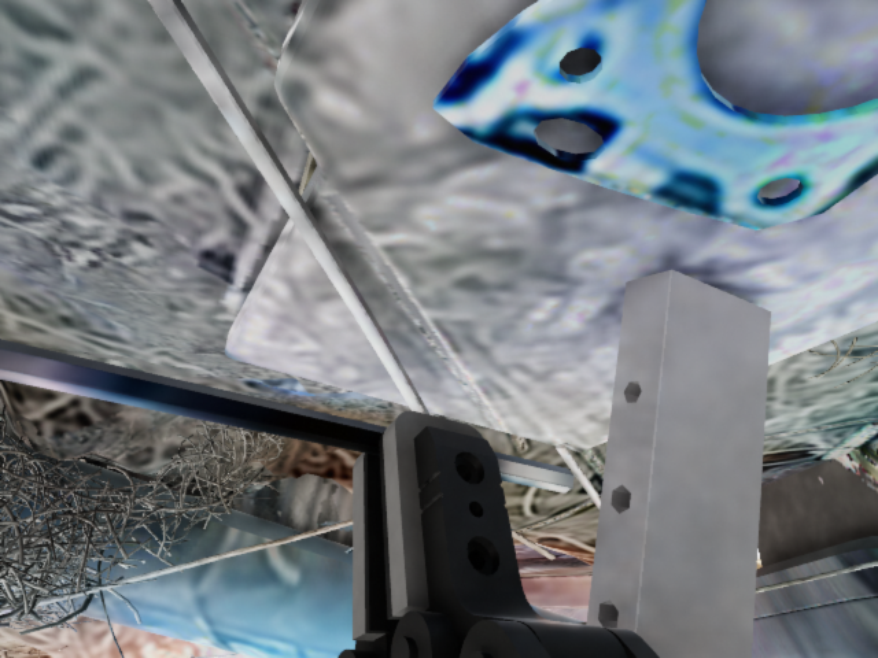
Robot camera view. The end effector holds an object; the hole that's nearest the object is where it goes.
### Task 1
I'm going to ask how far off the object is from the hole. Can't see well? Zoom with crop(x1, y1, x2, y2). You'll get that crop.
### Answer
crop(490, 420, 660, 590)
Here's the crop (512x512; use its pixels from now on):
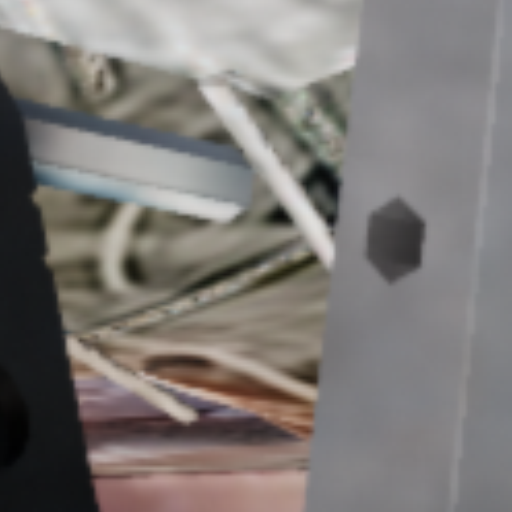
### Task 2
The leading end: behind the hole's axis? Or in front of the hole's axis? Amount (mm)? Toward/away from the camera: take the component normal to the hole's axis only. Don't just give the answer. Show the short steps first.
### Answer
Leading end at (229, 184), hole at (394, 239)
Gap along the axis ≈ 18.0 mm
Pushed straight in, it lands at (395, 218)
Its miss has a component of 1.5 px away from the viewer
Scale that way ≈ 8.6 px/mm
Offset = 1.5 / 8.6 = 0.2 mm
=> 0.2 mm behind
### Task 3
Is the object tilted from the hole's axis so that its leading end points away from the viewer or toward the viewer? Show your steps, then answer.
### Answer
If it were straight, the object would be seen about 51° from end-on
It's seen about 48° from end-on
Its tail end leans 51 - 48 = 3° toward the viewer, so its leading end points away from the viewer
=> away
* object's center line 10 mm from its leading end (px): (134, 164)
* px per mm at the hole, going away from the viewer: 8.6
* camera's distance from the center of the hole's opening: 16.5 cm
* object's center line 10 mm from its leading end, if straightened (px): (130, 164)
